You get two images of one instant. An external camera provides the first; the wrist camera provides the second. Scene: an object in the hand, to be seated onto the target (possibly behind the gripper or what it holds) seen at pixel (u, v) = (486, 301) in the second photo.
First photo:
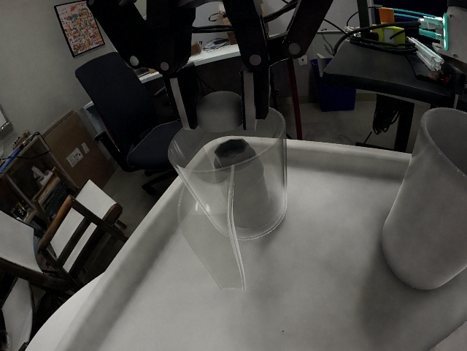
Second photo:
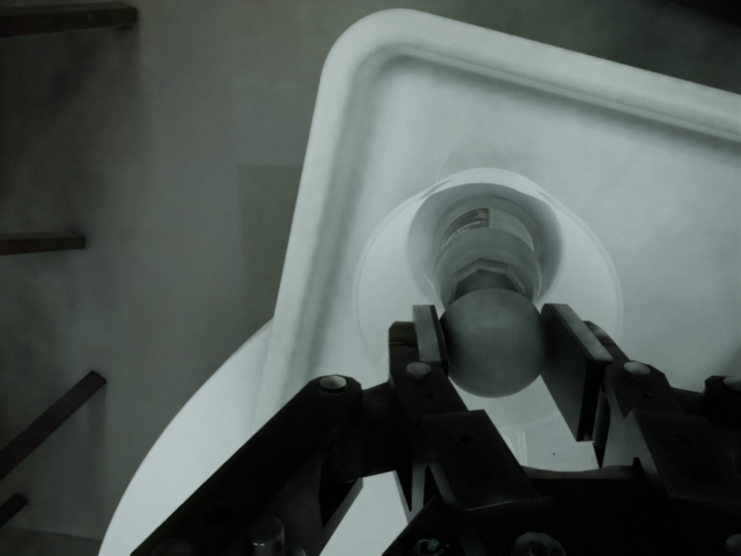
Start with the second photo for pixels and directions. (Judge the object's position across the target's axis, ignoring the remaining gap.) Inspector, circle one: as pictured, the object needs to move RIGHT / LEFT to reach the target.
Left
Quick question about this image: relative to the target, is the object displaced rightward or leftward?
It's displaced rightward.
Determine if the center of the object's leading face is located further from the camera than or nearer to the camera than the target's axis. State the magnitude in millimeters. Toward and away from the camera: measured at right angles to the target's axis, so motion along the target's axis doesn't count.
Further, 1.7 mm
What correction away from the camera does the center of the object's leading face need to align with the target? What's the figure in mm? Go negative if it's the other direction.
-1.7
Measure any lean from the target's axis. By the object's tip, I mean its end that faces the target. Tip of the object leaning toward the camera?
Yes
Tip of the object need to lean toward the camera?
No
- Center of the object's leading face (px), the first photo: [221, 116]
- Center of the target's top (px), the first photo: [231, 147]
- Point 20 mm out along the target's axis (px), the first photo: [223, 123]
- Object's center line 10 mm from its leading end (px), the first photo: [219, 103]
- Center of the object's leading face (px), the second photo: [489, 336]
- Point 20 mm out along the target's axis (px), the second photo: [485, 324]
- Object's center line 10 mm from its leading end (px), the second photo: [495, 355]
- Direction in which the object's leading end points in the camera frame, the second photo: [0.01, -0.42, 0.91]
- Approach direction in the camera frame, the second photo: [0.19, -0.30, 0.93]
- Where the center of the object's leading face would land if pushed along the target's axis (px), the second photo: [488, 306]
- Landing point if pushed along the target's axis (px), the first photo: [232, 149]
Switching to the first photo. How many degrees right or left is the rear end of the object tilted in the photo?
7° right.
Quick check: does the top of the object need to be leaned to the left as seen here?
Yes.
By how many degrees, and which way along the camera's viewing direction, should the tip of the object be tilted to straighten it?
11° toward the camera
